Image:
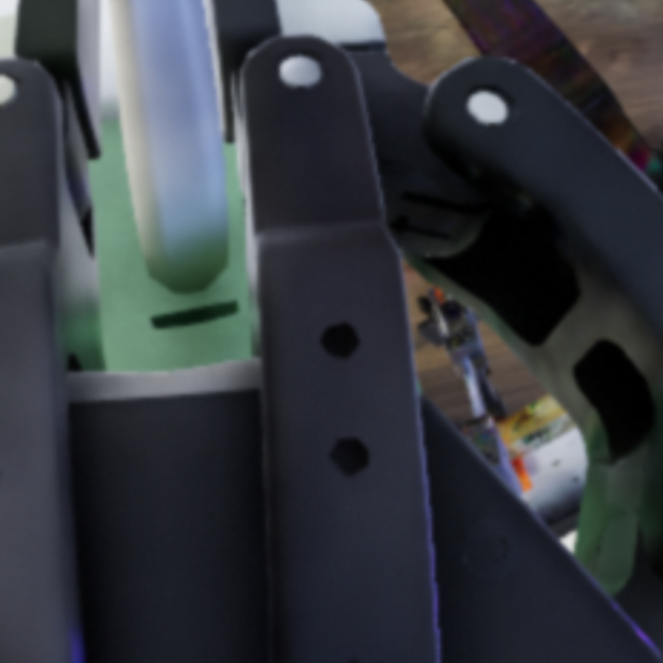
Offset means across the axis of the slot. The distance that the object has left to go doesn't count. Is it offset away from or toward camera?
Away
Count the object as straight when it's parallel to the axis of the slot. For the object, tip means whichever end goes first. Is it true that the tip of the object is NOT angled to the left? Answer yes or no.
no
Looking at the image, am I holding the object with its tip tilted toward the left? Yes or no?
Yes
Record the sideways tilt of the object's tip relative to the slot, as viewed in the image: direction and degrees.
Left, 5.6°
